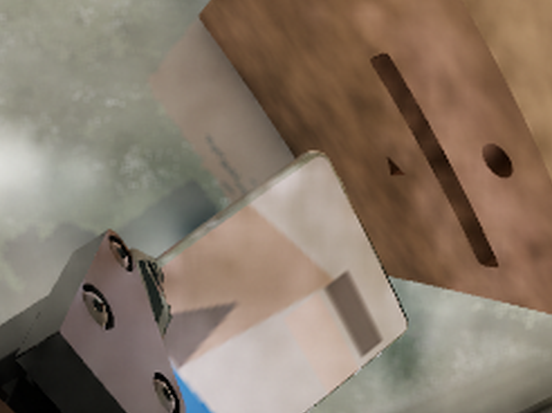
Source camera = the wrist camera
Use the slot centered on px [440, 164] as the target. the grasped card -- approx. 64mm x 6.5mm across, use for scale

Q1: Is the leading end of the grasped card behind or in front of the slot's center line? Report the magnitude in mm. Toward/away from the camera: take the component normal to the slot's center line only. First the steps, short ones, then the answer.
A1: Leading end at [367, 241], slot at [440, 164]
Gap along the axis ≈ 22.4 mm
Pushed straight in, it lands at [420, 200]
Its miss has a component of 36.9 px away from the viewer
Scale that way ≈ 1.72 px/mm
Offset = 36.9 / 1.72 = 21.5 mm
Answer: 21.5 mm behind
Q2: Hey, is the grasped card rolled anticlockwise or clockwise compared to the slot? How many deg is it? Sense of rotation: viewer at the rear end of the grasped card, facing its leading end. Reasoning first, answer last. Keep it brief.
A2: Across its leading end, its midline runs from [320, 149] to [406, 322]
Matched to the slot, that would run from [313, 149] to [414, 325]
So it's rolled about 8° clockwise
Answer: 8° clockwise
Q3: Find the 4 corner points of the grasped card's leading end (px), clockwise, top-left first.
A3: [314, 148], [326, 149], [412, 325], [400, 319]
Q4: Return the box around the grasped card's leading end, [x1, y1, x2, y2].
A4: [314, 148, 412, 325]
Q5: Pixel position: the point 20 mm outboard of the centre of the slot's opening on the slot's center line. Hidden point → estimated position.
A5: [388, 203]
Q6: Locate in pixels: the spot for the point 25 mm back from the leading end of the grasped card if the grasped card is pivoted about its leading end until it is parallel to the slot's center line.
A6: [302, 291]
